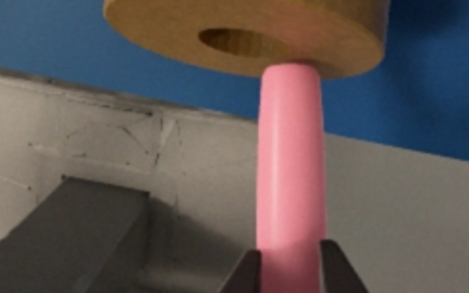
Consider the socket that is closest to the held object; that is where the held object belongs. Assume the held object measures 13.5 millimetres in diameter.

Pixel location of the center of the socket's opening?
[244, 44]
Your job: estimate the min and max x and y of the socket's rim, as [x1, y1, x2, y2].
[197, 27, 290, 58]
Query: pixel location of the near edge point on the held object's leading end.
[293, 63]
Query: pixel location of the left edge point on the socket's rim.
[197, 37]
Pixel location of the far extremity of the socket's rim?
[244, 56]
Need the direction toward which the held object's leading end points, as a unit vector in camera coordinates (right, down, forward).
[0.00, -0.97, 0.23]
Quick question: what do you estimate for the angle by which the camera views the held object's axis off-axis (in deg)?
76 degrees
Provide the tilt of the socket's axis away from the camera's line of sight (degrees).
74 degrees
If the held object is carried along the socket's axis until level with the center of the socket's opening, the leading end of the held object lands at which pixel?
[292, 57]
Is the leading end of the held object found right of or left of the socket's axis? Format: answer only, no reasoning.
Right
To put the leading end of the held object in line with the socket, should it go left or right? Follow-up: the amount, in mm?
Left, 10.1 mm
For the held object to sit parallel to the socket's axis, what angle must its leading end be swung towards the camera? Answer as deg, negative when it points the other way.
0
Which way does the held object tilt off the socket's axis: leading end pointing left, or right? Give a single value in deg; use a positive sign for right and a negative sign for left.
-8
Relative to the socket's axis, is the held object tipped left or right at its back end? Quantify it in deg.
Right, 8 degrees
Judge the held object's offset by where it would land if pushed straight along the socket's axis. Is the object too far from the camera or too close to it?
Too far from the camera, by 4.7 mm.
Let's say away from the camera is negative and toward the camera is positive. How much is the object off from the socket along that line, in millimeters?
-4.7 mm
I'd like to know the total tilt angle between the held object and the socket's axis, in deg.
8 degrees
